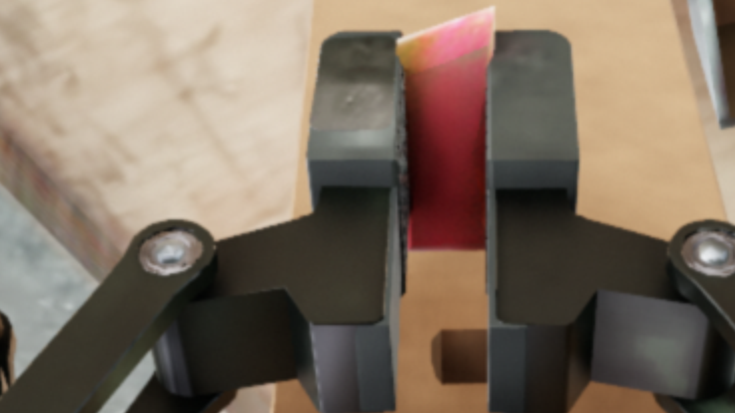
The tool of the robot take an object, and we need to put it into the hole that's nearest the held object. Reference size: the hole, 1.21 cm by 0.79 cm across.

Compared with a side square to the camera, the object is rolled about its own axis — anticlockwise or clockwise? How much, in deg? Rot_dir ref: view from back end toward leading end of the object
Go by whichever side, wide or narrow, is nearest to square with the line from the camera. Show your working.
Across its leading end, its midline runs from [406, 245] to [490, 245]
Square to the camera, that would run from [406, 246] to [490, 244]
So it's rolled about 2° clockwise
Answer: Clockwise, 2°
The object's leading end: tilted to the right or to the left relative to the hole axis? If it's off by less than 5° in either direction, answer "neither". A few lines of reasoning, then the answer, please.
Leading end at [448, 245]
20 mm back along its center line: [444, 81]
If it were straight, that would be at [445, 86]
The difference has a component of 1.2 px to the left
At about 10.62 px/mm, that's 1.2 / 10.62 = 0.1 mm
Its back end leans asin(0.1 / 20) = 0° that way
Answer: neither
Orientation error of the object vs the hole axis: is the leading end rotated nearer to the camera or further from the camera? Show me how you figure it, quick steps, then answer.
If it were straight, the object would be seen about 48° from end-on
It's seen about 51° from end-on
Its back end leans 51 - 48 = 3° further from the camera, so its leading end points nearer to the camera
Answer: Nearer
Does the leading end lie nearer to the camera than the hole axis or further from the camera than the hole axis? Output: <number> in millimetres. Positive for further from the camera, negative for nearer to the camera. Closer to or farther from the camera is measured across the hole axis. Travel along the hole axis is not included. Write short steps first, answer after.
Leading end at [448, 245], hole at [488, 355]
Gap along the axis ≈ 11.7 mm
Pushed straight in, it lands at [449, 326]
Its miss has a component of 29.6 px further from the camera
Scale that way ≈ 6.78 px/mm
Offset = 29.6 / 6.78 = 4.4 mm
Answer: 4.4
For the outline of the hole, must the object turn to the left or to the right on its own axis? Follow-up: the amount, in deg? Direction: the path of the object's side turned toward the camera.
Right, 2°
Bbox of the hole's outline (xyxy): [430, 327, 548, 384]
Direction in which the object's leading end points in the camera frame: [0.03, 0.81, 0.59]
